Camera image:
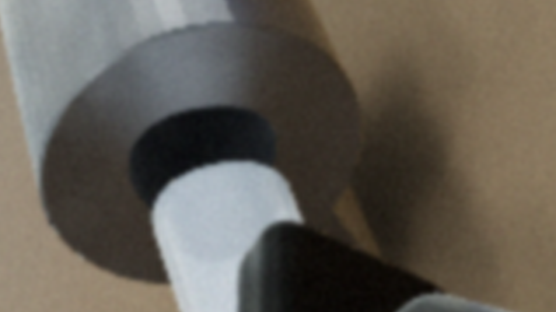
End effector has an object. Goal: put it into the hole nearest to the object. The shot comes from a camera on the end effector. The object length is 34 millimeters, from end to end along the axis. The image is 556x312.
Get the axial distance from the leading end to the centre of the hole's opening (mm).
12.5
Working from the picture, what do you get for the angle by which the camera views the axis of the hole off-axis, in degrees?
41
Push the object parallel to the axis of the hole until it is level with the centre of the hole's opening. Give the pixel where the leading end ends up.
(197, 145)
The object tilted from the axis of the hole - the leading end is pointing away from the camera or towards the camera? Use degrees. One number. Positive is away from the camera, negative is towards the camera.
1
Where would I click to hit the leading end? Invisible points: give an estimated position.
(221, 214)
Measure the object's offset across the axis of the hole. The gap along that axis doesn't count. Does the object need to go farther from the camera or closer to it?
Farther from the camera, by 3.1 mm.
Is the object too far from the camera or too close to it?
Too close to the camera, by 3.1 mm.
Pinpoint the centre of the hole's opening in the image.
(203, 164)
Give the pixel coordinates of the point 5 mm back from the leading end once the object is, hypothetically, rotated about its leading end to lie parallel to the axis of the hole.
(231, 244)
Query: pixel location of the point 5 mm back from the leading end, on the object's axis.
(231, 243)
